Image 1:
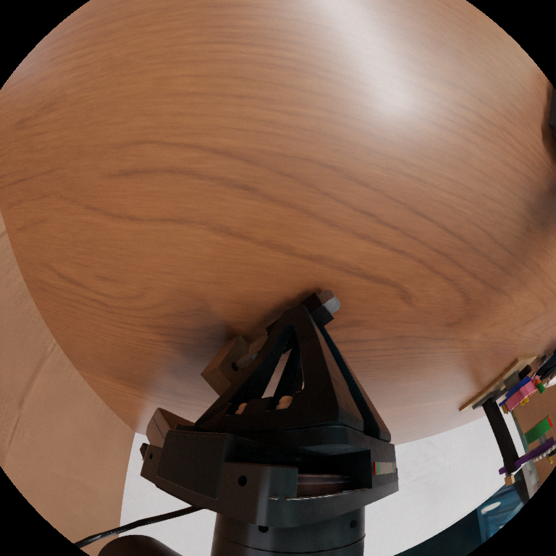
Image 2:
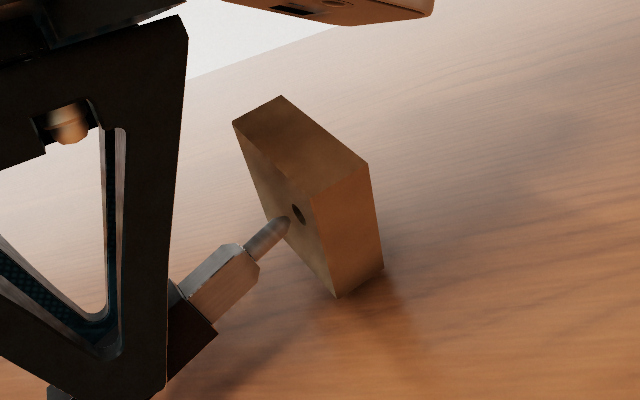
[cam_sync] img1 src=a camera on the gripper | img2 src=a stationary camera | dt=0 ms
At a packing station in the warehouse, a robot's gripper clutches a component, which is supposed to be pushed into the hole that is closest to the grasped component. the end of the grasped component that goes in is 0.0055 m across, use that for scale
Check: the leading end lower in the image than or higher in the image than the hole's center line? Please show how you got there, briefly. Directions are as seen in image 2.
Leading end at (288, 218), hole at (299, 215)
Gap along the axis ≈ 3.2 mm
Pushed straight in, it lands at (298, 212)
Its miss has a component of 2.7 px toward the top of the picture
Scale that way ≈ 3.82 px/mm
Offset = 2.7 / 3.82 = 0.7 mm
So: Higher
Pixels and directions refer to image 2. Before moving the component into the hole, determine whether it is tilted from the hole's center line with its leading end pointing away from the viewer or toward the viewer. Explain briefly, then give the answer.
If it were straight, the component would be seen about 77° from end-on
It's seen about 81° from end-on
Its back end leans 81 - 77 = 4° away from the viewer, so its leading end points toward the viewer
So: Toward
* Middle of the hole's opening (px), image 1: (235, 366)
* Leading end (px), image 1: (237, 366)
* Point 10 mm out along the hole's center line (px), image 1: (245, 362)
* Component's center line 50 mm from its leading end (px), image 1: (297, 324)
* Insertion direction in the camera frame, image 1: [-0.80, 0.49, 0.34]
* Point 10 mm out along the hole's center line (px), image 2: (266, 234)
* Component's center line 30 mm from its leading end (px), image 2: (200, 299)
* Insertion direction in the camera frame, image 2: [0.82, -0.50, 0.29]
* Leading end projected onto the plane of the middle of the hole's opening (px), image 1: (233, 367)
